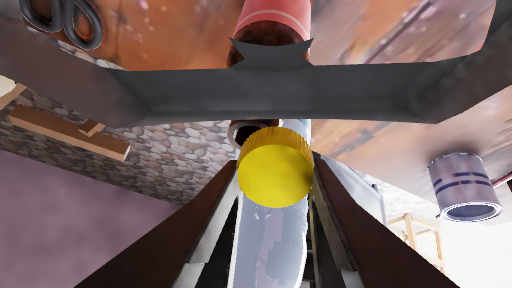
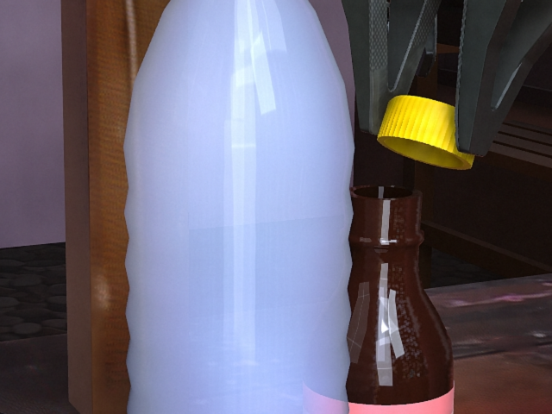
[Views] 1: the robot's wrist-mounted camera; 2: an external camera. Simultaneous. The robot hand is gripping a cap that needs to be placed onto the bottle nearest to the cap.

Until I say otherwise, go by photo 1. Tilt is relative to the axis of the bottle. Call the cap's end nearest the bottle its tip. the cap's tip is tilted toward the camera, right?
no
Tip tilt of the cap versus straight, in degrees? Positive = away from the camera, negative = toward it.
+26°
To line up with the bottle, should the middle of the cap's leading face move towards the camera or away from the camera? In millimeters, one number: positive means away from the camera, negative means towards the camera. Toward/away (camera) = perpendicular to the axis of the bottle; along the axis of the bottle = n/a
5.7
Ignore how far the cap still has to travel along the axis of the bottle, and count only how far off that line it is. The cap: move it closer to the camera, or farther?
Farther
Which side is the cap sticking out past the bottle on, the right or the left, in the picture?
right
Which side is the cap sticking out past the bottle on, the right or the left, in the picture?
right
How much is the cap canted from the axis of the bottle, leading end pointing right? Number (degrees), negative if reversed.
-1
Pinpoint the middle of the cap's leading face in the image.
[275, 159]
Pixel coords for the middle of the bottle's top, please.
[253, 138]
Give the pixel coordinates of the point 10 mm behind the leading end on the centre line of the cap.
[275, 172]
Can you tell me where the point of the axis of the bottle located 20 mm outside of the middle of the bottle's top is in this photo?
[246, 175]
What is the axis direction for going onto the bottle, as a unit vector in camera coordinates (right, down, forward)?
[0.14, -0.79, 0.59]
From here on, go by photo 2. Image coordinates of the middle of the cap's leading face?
[424, 153]
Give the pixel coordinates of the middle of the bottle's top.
[383, 192]
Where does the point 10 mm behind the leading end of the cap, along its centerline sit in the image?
[433, 123]
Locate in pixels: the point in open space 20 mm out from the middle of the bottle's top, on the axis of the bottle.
[384, 130]
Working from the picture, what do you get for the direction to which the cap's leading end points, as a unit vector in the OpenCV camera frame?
[-0.30, 0.94, -0.13]
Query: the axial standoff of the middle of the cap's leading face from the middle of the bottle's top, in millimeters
13.5 mm
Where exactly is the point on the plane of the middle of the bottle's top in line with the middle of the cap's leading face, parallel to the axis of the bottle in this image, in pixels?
[422, 194]
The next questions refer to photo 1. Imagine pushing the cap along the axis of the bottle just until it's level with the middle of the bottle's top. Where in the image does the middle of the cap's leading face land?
[278, 135]
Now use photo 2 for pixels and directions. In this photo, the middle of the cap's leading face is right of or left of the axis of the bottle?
Right
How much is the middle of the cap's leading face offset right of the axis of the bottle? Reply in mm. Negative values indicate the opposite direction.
12.7
